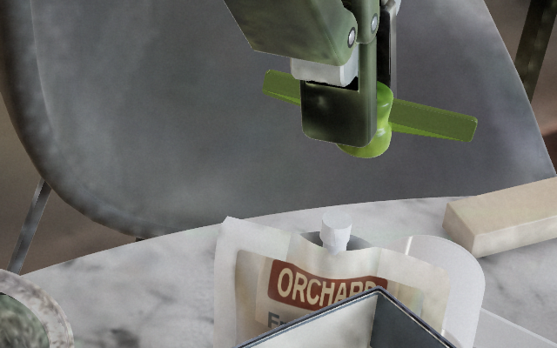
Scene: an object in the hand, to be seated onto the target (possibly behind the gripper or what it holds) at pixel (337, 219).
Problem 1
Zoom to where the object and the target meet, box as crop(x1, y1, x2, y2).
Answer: crop(260, 80, 460, 280)
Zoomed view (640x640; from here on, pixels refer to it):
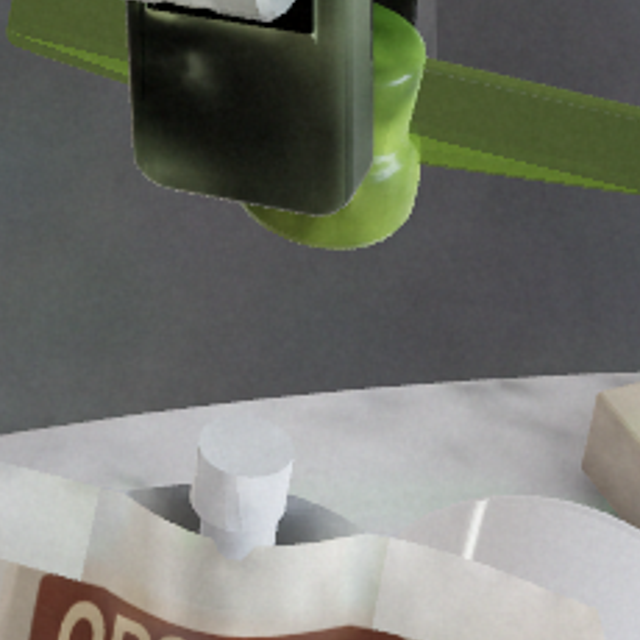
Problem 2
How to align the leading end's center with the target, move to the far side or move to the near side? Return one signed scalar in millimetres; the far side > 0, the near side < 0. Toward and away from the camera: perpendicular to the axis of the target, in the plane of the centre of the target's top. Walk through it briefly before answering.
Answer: Leading end at [316, 201], target at [246, 445]
Gap along the axis ≈ 33.8 mm
Pushed straight on, it lands at [272, 466]
Its miss has a component of 16.2 px to the near side
Scale that way ≈ 6.35 px/mm
Offset = 16.2 / 6.35 = 2.6 mm
Final answer: 2.6
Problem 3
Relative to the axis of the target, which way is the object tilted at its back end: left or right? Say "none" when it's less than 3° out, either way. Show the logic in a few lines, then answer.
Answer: Leading end at [316, 201]
10 mm back along its center line: [336, 122]
If it were straight, that would be at [330, 118]
The difference has a component of 7.3 px right
At about 10.54 px/mm, that's 7.3 / 10.54 = 0.7 mm
Its back end leans asin(0.7 / 10) = 4° that way, so its leading end points left
Final answer: right
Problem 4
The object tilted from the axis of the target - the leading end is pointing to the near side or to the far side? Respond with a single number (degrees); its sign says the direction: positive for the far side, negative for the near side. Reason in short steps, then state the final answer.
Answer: If it were straight, the object would be seen about 53° from end-on
It's seen about 51° from end-on
Its back end leans 53 - 51 = 2° to the near side, so its leading end points to the far side
Final answer: 2
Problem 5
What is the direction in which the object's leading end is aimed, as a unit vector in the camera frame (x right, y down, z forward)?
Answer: [-0.16, 0.74, 0.66]
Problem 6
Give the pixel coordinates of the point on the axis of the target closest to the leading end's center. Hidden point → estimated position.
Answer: [288, 181]
